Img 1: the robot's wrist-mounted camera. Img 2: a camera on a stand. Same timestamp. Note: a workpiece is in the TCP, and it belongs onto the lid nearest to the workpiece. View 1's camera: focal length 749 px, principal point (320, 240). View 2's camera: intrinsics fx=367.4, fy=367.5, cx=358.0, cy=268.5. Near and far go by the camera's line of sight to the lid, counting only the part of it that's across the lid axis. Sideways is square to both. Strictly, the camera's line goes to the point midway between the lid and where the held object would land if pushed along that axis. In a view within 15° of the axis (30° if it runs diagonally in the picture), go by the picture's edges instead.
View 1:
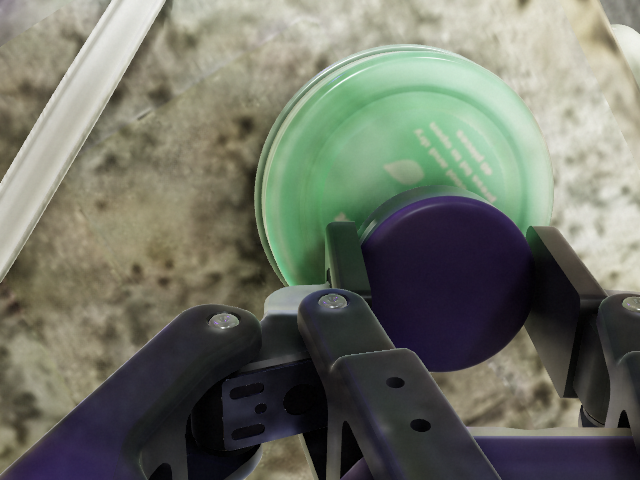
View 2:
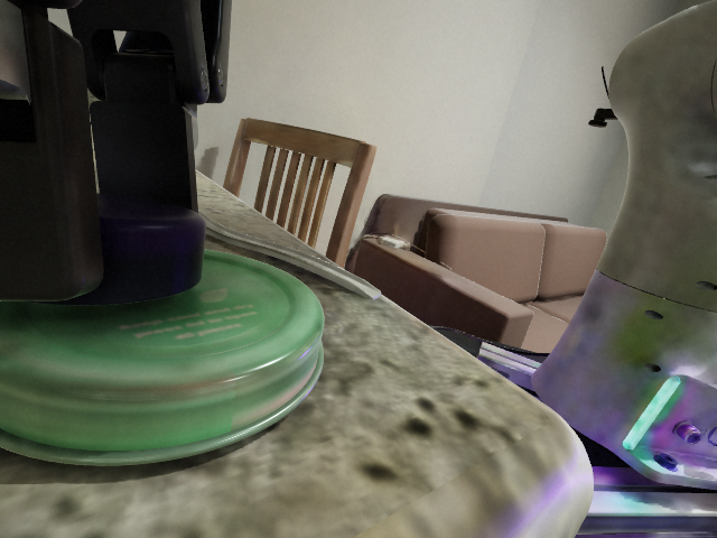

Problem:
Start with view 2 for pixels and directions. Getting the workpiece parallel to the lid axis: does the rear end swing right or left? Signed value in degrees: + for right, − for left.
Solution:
-1

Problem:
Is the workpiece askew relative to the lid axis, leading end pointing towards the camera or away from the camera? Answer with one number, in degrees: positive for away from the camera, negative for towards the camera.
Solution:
-6

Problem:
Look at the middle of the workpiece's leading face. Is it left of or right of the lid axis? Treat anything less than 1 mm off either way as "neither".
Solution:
Left
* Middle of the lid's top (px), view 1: (415, 205)
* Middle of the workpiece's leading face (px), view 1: (432, 269)
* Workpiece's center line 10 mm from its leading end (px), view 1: (441, 282)
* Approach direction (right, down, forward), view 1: [-0.16, -0.23, 0.96]
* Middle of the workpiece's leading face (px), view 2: (99, 273)
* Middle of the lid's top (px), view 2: (175, 292)
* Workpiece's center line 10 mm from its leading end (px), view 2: (100, 227)
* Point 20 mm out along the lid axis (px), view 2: (180, 206)
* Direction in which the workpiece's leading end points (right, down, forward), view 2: [-0.17, 0.96, 0.21]
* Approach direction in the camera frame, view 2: [-0.20, 0.93, 0.31]
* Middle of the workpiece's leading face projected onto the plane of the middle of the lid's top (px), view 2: (99, 287)
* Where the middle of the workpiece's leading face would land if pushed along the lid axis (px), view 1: (428, 265)
